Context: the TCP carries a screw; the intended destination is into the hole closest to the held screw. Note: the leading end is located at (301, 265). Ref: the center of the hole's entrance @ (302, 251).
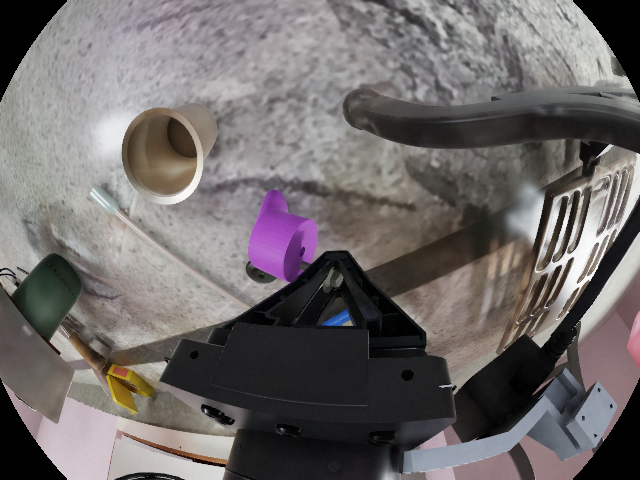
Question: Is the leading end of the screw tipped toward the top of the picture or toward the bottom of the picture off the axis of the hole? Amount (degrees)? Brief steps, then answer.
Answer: Leading end at (301, 265)
20 mm back along its center line: (329, 275)
If it were straight, that would be at (330, 276)
The difference has a component of 0.2 px toward the top of the picture
At about 1.71 px/mm, that's 0.2 / 1.71 = 0.1 mm
Its rear end leans asin(0.1 / 20) = 0° that way
Answer: 0 degrees
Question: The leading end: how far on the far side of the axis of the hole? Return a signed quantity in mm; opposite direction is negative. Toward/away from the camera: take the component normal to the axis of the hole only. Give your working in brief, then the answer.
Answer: Leading end at (301, 265), hole at (302, 251)
Gap along the axis ≈ 2.8 mm
Pushed straight in, it lands at (297, 263)
Its miss has a component of 0.2 px to the near side
Scale that way ≈ 0.67 px/mm
Offset = 0.2 / 0.67 = 0.3 mm
Answer: -0.3
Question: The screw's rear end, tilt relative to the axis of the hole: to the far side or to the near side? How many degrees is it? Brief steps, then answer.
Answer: Leading end at (301, 265)
20 mm back along its center line: (329, 275)
If it were straight, that would be at (330, 276)
The difference has a component of 0.8 px to the near side
At about 0.48 px/mm, that's 0.8 / 0.48 = 1.7 mm
Its rear end leans asin(1.7 / 20) = 5° that way, so its leading end points to the far side
Answer: near side, 5 degrees
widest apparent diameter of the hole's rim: 11 px
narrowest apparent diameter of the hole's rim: 4 px
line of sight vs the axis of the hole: 65 degrees
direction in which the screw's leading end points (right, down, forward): [-0.85, -0.27, 0.45]
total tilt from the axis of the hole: 5 degrees
